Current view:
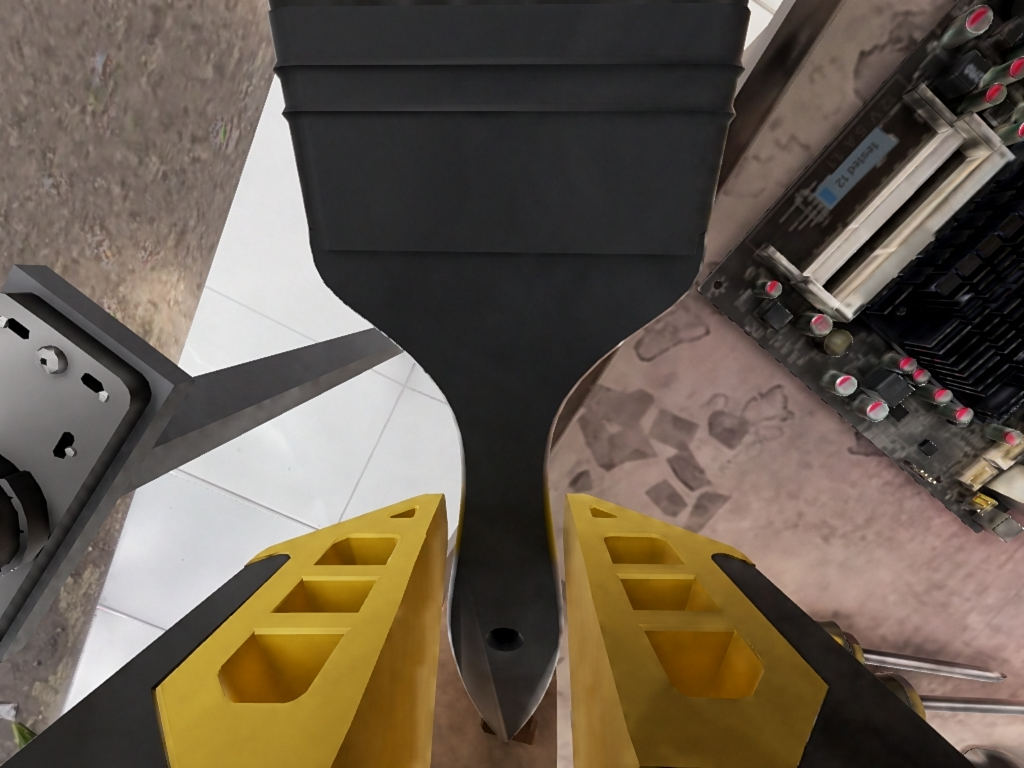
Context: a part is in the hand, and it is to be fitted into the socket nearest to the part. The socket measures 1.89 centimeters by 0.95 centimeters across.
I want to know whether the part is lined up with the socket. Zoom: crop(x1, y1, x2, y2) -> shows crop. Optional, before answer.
crop(410, 518, 660, 768)
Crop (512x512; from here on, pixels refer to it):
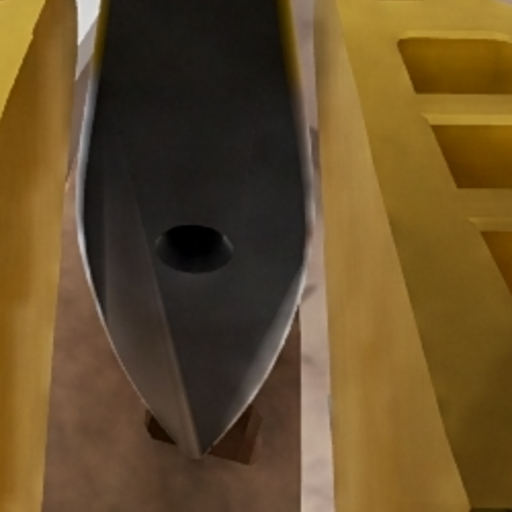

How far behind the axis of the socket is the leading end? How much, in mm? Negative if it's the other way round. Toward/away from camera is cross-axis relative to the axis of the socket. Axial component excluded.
-4.6

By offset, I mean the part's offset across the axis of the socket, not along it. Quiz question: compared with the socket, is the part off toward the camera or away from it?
Toward it

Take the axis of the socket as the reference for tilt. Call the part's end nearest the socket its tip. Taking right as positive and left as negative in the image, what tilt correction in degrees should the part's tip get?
-9°

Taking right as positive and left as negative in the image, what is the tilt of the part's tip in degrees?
9°

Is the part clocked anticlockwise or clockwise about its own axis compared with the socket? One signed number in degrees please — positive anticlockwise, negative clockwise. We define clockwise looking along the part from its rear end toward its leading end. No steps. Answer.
4

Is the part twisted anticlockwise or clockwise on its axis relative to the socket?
Anticlockwise

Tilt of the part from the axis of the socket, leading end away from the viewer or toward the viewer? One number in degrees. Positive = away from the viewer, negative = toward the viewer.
14

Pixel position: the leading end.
(195, 441)

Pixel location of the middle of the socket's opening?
(204, 421)

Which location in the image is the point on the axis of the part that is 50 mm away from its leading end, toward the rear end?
(195, 231)

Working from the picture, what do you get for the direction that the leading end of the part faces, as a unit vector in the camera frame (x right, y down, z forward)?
[-0.01, 0.90, 0.43]

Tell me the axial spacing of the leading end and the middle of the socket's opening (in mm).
1.5 mm

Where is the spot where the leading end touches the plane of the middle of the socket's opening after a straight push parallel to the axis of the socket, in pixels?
(193, 448)

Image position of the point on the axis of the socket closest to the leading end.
(206, 414)
